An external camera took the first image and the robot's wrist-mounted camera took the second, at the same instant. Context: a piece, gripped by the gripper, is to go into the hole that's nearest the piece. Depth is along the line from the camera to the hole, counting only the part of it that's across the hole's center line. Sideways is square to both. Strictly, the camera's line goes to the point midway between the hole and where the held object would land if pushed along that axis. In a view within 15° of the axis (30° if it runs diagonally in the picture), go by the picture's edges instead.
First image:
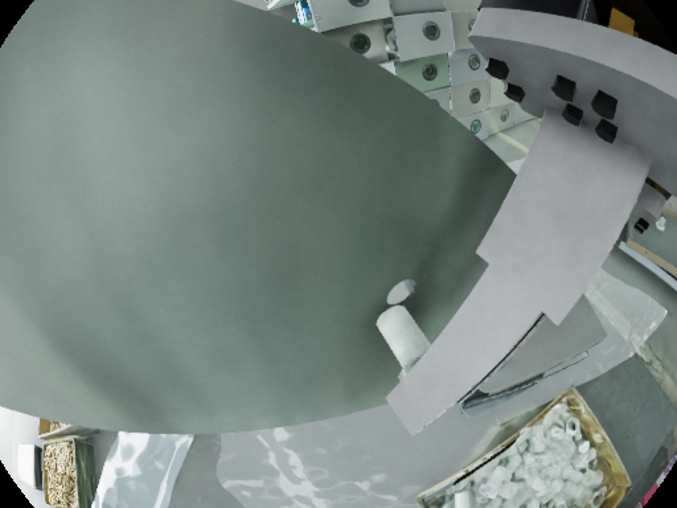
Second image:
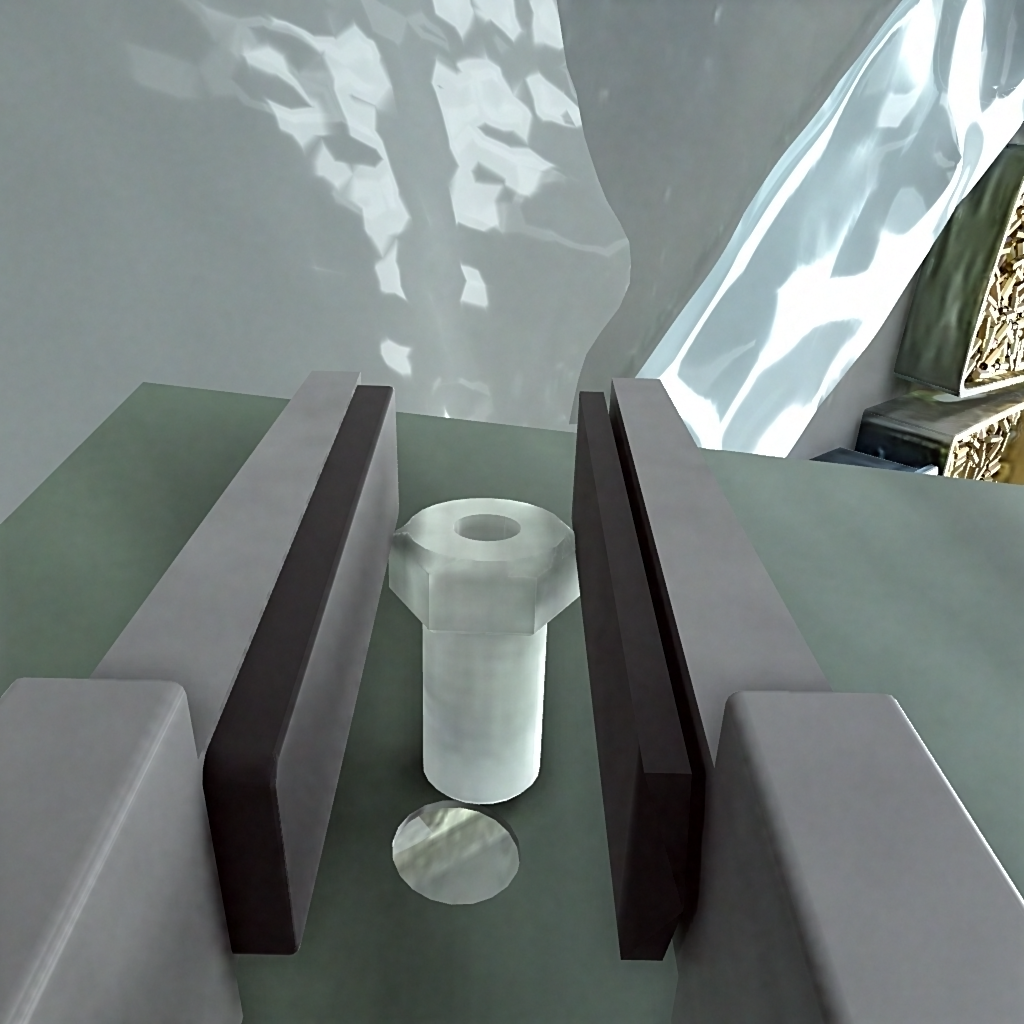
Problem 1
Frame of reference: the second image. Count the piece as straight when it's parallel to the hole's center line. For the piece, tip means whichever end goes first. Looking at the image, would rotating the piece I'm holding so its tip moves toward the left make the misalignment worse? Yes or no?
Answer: No
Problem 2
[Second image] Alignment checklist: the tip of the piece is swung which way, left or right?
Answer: right
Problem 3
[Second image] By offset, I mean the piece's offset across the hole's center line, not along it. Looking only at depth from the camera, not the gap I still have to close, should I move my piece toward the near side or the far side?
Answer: Toward the near side.
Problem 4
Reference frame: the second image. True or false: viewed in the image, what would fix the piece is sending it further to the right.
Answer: False
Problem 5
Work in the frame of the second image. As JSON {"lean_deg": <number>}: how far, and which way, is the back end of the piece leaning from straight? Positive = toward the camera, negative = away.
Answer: {"lean_deg": -7}
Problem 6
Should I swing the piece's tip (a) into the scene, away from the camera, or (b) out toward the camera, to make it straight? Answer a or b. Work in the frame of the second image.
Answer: a
